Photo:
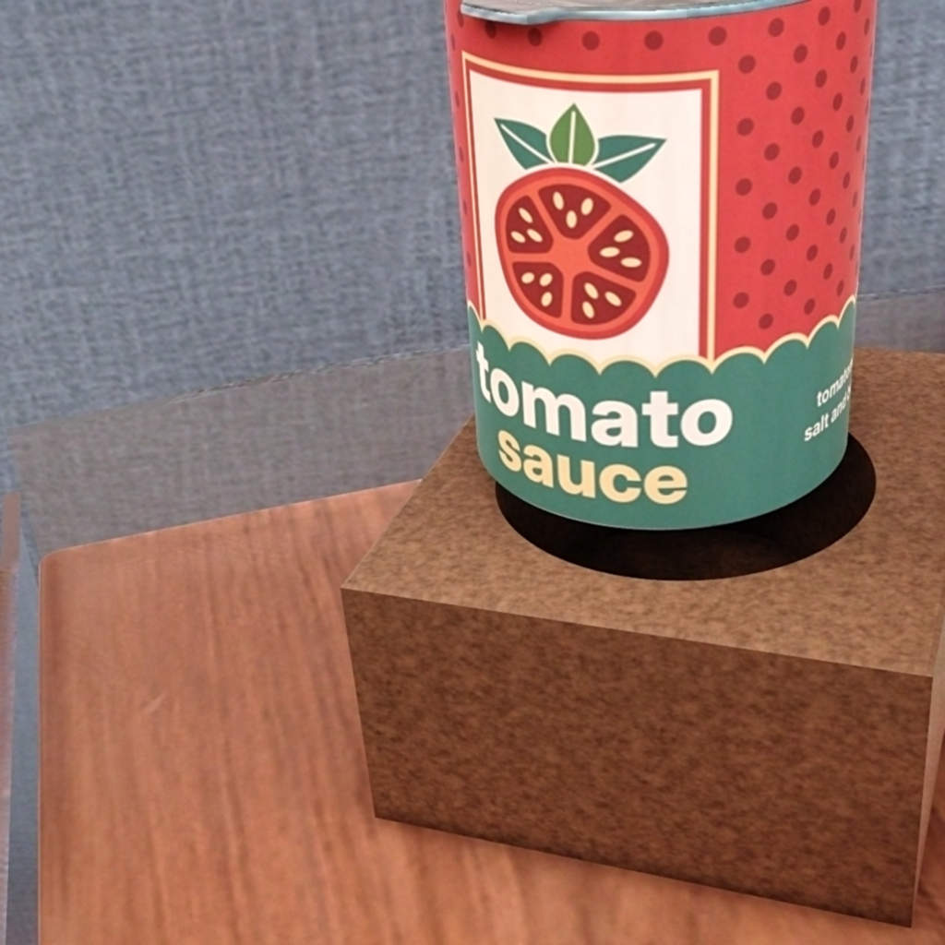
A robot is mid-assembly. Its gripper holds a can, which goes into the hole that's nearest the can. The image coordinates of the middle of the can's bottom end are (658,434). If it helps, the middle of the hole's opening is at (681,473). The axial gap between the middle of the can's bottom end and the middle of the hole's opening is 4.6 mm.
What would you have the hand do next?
Shift the can 3.8 mm right and 6.1 mm closer to the camera. Then push it straight in.
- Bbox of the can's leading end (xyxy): [478, 353, 845, 533]
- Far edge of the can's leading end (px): (658,353)
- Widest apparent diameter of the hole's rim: 379 px
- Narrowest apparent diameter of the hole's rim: 193 px
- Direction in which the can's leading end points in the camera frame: [0.07, 0.86, 0.50]
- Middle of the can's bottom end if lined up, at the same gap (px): (681,450)
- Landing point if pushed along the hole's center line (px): (659,456)
